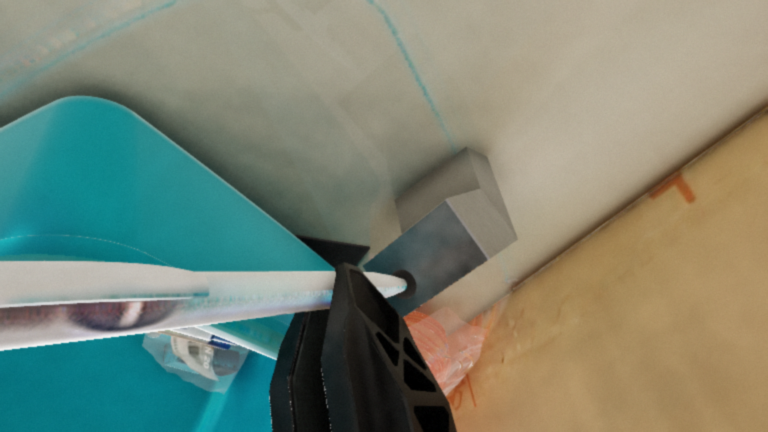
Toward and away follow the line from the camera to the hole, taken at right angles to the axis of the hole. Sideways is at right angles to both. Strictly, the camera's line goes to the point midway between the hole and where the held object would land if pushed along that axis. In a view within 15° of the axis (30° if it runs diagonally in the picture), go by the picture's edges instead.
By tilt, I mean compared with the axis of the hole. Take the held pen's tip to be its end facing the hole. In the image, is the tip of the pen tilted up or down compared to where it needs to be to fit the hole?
down
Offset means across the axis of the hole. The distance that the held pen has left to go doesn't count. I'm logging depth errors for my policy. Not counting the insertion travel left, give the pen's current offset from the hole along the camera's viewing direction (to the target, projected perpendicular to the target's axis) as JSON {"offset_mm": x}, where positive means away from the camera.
{"offset_mm": -2.3}
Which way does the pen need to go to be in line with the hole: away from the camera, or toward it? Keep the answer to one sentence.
It needs to go away from the camera.
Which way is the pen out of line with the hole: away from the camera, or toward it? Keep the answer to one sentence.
It is out of line toward the camera.
